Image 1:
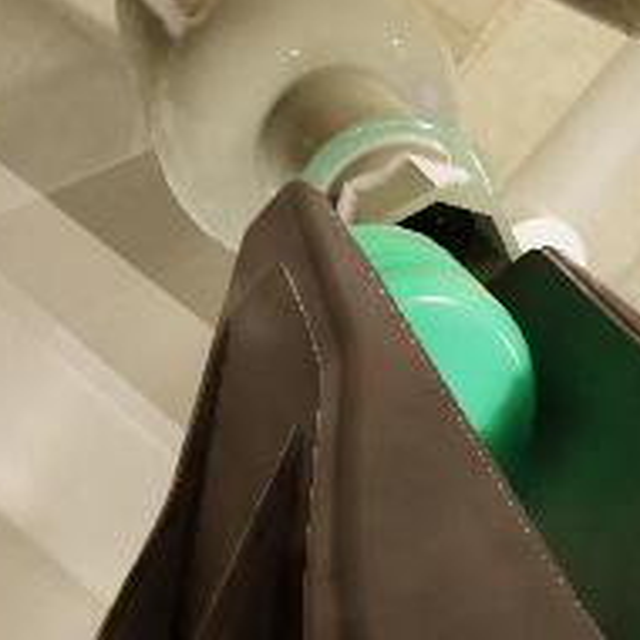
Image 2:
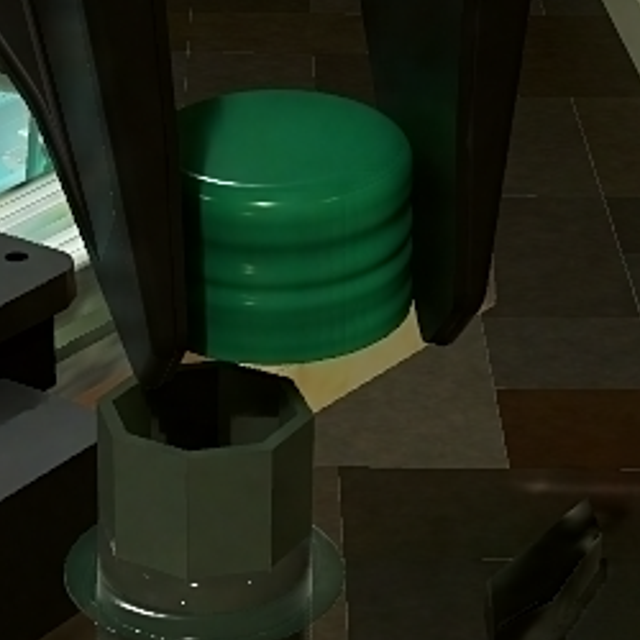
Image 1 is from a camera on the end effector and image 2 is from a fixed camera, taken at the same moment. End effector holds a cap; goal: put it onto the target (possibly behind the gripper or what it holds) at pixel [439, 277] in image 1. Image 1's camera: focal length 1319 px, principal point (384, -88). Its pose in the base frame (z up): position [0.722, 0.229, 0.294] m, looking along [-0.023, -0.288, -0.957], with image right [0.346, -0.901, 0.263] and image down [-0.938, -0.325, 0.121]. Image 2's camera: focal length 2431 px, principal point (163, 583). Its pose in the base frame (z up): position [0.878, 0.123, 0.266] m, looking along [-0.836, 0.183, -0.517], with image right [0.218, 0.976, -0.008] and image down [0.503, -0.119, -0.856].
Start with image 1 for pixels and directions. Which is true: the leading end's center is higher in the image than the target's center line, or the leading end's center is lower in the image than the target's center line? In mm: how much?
lower, 3.6 mm
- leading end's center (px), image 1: (361, 347)
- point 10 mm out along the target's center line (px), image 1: (469, 315)
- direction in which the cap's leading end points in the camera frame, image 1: [-0.31, -0.09, 0.95]
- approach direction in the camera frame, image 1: [-0.26, -0.12, 0.96]
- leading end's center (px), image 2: (275, 301)
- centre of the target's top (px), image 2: (205, 407)
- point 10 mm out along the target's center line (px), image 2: (205, 308)
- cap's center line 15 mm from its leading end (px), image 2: (273, 153)
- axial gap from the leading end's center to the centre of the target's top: 6.7 mm
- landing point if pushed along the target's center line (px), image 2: (273, 365)
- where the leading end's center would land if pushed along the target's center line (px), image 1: (345, 319)
